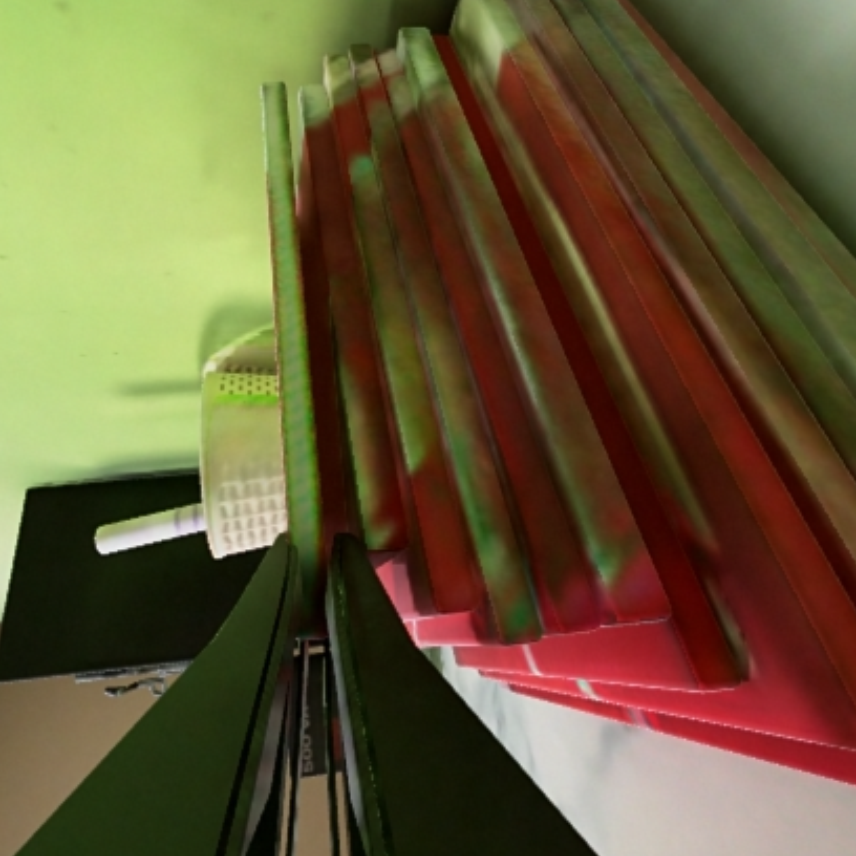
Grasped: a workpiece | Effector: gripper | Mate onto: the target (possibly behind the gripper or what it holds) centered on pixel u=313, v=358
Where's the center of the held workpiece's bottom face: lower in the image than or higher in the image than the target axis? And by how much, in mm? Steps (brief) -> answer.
Leading end at (301, 377), target at (313, 358)
Gap along the axis ≈ 5.2 mm
Pushed straight on, it lands at (317, 375)
Its miss has a component of 17.4 px down in the image
Scale that way ≈ 2.98 px/mm
Offset = 17.4 / 2.98 = 5.8 mm
Final answer: 5.8 mm lower
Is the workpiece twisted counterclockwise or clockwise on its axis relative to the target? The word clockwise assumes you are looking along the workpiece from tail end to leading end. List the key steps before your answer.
Across its leading end, its midline runs from (288, 208) to (319, 612)
Matched to the target, that would run from (288, 220) to (320, 613)
So it's rolled about 6° clockwise
Final answer: Clockwise
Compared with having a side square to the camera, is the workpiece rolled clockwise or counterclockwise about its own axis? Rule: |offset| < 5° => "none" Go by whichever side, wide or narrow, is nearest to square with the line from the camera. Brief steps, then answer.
Across its leading end, its midline runs from (288, 208) to (319, 612)
Square to the camera, that would run from (287, 167) to (314, 589)
So it's rolled about 21° counterclockwise
Final answer: Counterclockwise
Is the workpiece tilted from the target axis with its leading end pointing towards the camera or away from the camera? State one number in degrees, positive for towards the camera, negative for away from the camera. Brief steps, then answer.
If it were straight, the workpiece would be seen about 87° from end-on
It's seen about 88° from end-on
Its tail end leans 88 - 87 = 1° away from the camera, so its leading end points towards the camera
Final answer: 1
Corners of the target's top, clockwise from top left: (298, 82), (365, 554), (325, 592), (294, 289)
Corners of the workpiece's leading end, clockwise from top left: (285, 78), (333, 638), (312, 600), (289, 283)
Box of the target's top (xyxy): [294, 82, 365, 592]
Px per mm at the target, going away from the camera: 0.3
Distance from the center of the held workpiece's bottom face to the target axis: 12.6 mm
